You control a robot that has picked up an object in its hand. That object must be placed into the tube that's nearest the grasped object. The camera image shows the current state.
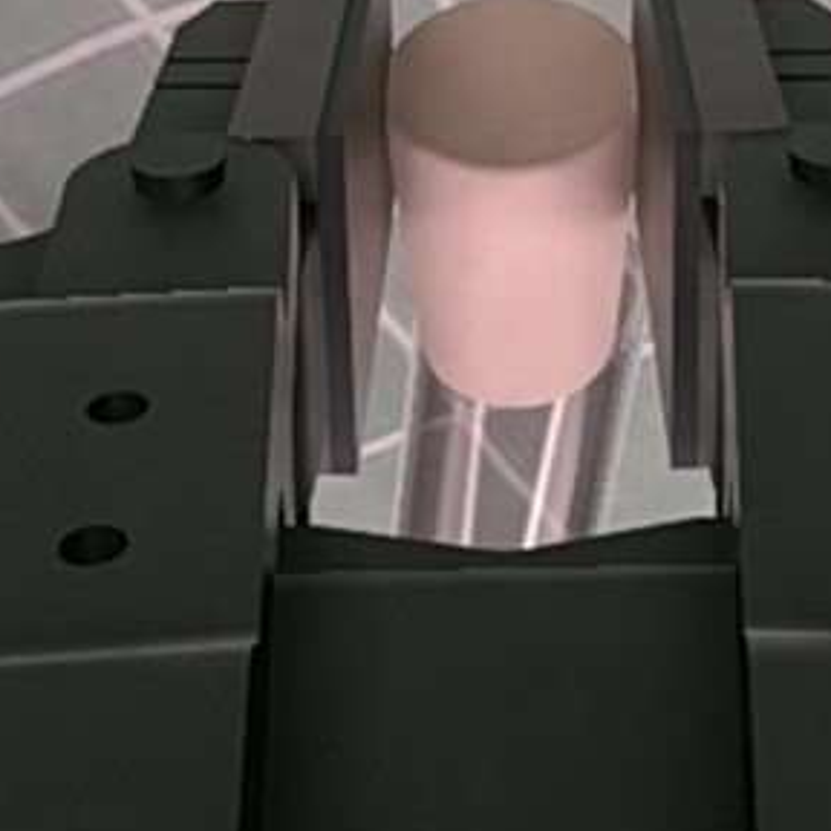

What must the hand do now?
Swing the object's tail end 7° to the right, pivoting on its leading end. Shift the object 0.9 mm to the right and 8.0 mm away from the viewer. Then guide it straight in.
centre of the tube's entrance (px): (538, 270)
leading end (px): (517, 333)
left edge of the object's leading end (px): (420, 325)
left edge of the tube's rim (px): (434, 254)
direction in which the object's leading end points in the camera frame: [-0.01, 0.78, 0.62]
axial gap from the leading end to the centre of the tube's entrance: 1.2 mm
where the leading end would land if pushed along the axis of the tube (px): (516, 342)
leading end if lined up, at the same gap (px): (539, 260)
